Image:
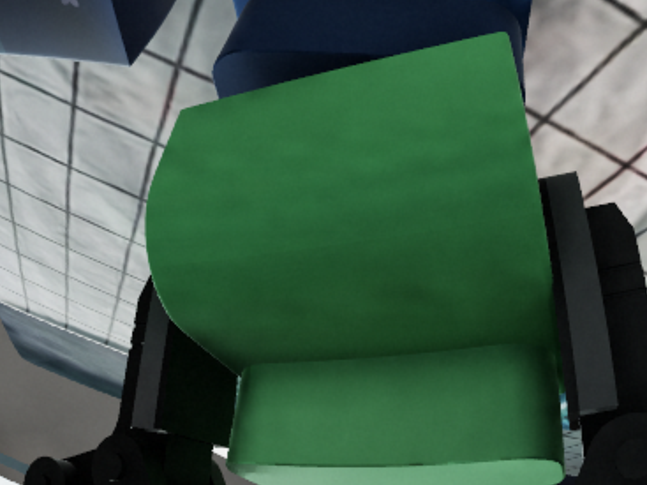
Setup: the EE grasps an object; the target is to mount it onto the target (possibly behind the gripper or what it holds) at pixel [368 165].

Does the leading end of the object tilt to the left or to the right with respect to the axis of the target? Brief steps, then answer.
Leading end at [383, 184]
50 mm back along its center line: [367, 422]
If it were straight, that would be at [339, 423]
The difference has a component of 26.0 px to the right
At about 6.24 px/mm, that's 26.0 / 6.24 = 4.2 mm
Its back end leans asin(4.2 / 50) = 5° that way, so its leading end points to the left
Answer: left
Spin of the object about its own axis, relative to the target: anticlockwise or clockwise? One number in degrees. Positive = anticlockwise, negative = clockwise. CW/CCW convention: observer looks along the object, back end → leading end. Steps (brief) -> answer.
Across its leading end, its midline runs from [251, 207] to [534, 157]
Matched to the target, that would run from [237, 181] to [533, 186]
So it's rolled about 17° anticlockwise
Answer: +17
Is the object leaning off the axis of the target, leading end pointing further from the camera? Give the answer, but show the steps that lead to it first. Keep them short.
If it were straight, the object would be seen about 52° from end-on
It's seen about 50° from end-on
Its back end leans 52 - 50 = 2° nearer to the camera, so its leading end points further from the camera
Answer: yes
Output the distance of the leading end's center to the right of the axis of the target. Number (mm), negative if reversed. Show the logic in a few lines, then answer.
Leading end at [383, 184], target at [368, 165]
Gap along the axis ≈ 4.0 mm
Pushed straight on, it lands at [386, 170]
Its miss has a component of 18.1 px to the right
Scale that way ≈ 4.75 px/mm
Offset = 18.1 / 4.75 = 3.8 mm
Answer: +3.8
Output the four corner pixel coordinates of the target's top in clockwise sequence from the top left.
[200, 47], [534, 65], [494, 254], [259, 230]
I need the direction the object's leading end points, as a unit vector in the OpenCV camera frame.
[0.08, -0.71, 0.70]
